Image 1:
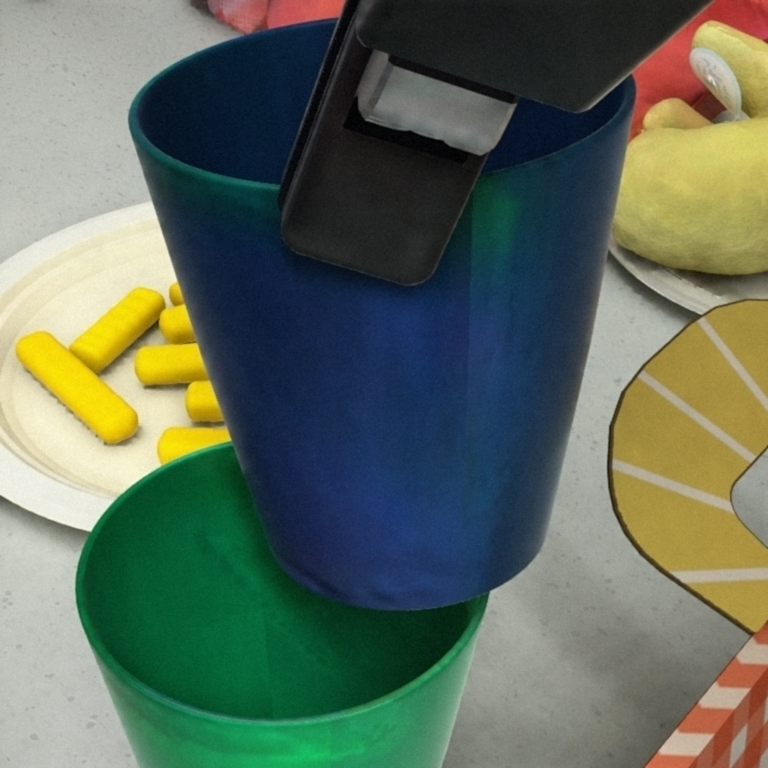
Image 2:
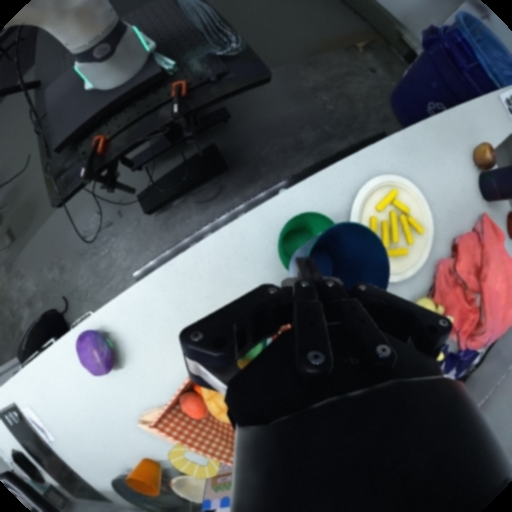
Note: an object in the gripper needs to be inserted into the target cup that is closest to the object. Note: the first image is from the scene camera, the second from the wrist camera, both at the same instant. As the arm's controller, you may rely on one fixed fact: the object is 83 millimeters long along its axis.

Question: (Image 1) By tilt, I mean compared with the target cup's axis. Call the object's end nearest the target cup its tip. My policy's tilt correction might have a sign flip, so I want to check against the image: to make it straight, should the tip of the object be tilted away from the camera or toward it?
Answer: The tip should be tilted away from the camera.
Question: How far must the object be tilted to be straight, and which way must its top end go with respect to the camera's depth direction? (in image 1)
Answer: 7 degrees, top end toward the camera
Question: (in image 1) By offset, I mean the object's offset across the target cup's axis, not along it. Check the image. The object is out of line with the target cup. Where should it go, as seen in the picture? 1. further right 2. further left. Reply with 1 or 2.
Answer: 2
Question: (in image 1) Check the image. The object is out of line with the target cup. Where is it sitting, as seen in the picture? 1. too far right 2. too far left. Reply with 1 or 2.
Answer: 1
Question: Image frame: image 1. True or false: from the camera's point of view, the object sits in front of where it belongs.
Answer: True
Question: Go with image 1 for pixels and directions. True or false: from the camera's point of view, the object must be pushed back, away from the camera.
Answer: True
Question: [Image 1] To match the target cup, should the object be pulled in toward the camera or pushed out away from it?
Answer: Pushed out
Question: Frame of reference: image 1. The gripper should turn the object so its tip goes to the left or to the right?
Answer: So the tip goes to the left.
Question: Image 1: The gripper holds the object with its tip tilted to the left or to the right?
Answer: The tip is tilted to the right.
